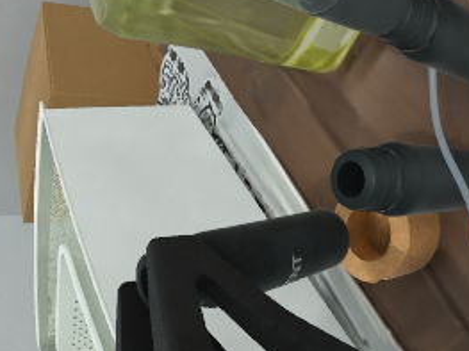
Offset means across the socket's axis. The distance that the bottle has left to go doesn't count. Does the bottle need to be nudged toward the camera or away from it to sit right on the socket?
Toward it
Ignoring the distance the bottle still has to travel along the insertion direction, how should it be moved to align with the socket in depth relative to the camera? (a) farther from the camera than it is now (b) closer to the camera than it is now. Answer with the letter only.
b
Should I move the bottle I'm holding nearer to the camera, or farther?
I should move it nearer.
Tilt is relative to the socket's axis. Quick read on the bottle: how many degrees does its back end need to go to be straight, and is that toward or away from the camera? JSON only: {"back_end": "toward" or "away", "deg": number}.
{"back_end": "away", "deg": 7}
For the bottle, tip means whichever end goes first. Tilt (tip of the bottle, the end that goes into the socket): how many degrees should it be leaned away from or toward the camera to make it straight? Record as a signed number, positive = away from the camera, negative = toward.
-7°
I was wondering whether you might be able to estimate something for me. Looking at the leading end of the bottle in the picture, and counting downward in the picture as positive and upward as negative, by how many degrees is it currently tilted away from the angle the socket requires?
-5°
